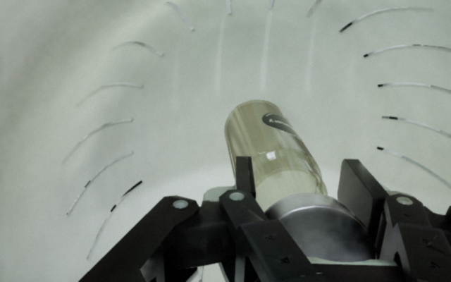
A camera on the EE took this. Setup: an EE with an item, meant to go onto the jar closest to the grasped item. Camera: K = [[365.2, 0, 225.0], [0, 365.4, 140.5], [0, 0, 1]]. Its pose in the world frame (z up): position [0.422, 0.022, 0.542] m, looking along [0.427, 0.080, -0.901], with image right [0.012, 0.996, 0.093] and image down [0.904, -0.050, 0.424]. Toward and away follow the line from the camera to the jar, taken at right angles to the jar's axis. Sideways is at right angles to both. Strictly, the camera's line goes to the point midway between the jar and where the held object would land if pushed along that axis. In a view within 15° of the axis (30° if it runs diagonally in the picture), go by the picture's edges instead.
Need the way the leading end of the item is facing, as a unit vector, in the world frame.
[0.28, 0.08, -0.96]

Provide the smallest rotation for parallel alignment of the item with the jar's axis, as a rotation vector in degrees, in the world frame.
[-4, 16, 0]

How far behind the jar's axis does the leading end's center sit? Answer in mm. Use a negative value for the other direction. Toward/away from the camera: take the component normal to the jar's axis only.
-0.6

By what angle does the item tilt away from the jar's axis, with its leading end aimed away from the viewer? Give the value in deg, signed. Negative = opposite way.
17

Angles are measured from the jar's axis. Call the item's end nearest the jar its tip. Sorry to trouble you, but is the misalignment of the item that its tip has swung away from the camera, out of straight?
Yes

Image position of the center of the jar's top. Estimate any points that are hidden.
[287, 203]

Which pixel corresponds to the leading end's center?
[306, 247]

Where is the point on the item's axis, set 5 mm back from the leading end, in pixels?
[309, 253]

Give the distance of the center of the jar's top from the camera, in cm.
17.5 cm

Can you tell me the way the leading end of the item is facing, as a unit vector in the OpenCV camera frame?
[-0.01, -0.16, 0.99]

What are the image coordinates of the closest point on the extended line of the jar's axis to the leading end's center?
[306, 248]

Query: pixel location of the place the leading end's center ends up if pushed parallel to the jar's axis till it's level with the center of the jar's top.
[287, 202]

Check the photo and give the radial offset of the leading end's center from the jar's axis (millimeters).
0.6 mm
